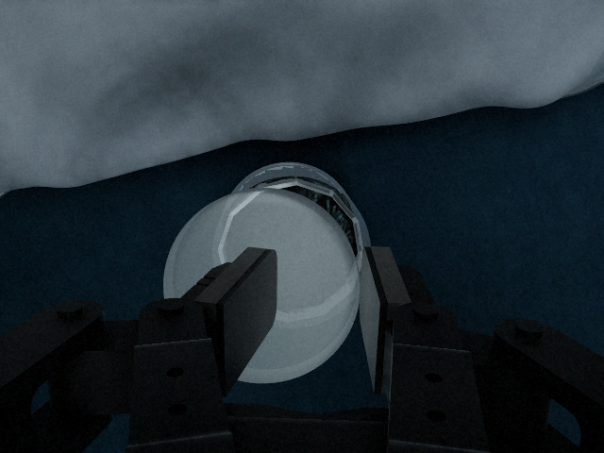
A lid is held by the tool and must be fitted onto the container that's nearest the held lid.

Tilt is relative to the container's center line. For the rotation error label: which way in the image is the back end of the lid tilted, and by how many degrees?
Left, 4°
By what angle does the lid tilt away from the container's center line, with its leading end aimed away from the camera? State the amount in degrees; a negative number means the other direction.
7
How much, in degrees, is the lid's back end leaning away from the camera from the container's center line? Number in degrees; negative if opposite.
-7
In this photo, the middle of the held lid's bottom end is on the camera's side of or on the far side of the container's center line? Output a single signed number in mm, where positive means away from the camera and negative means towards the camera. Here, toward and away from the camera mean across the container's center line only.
2
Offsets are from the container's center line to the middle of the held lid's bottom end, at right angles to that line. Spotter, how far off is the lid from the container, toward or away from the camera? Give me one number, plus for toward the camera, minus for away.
-2 mm
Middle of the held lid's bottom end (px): [264, 280]
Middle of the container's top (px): [292, 253]
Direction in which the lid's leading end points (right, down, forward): [0.02, -0.12, 0.99]
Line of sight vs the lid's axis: 13°
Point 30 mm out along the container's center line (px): [296, 284]
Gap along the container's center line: 20 mm
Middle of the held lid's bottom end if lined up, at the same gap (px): [294, 273]
